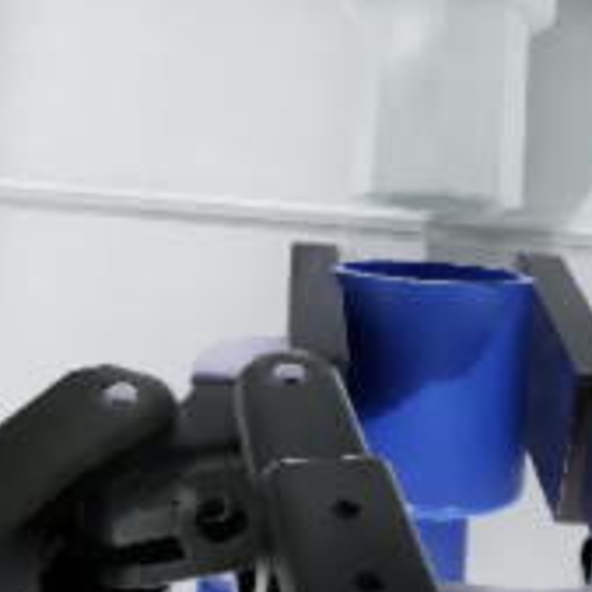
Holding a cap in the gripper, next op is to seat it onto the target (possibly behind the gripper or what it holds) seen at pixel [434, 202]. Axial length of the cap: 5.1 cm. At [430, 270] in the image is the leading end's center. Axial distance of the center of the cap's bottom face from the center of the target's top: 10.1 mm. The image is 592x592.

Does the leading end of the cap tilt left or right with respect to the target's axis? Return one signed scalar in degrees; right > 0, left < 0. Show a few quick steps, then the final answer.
Leading end at [430, 270]
30 mm back along its center line: [421, 480]
If it were straight, that would be at [418, 487]
The difference has a component of 2.9 px right
At about 7.12 px/mm, that's 2.9 / 7.12 = 0.4 mm
Its back end leans asin(0.4 / 30) = 1° that way, so its leading end points left
Answer: -1
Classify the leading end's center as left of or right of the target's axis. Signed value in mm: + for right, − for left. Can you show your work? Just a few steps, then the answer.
Leading end at [430, 270], target at [434, 202]
Gap along the axis ≈ 10.1 mm
Pushed straight on, it lands at [434, 202]
Its miss has a component of 0.1 px left
Scale that way ≈ 6.82 px/mm
Offset = 0.1 / 6.82 = 0.0 mm
Answer: 0.0
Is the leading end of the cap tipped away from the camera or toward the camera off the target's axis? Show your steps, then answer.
If it were straight, the cap would be seen about 85° from end-on
It's seen about 96° from end-on
Its back end leans 96 - 85 = 11° away from the camera, so its leading end points toward the camera
Answer: toward
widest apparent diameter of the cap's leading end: 207 px
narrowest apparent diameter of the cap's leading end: 22 px
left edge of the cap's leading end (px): [326, 263]
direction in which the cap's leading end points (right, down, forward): [0.05, -1.00, 0.06]
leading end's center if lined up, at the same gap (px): [430, 270]
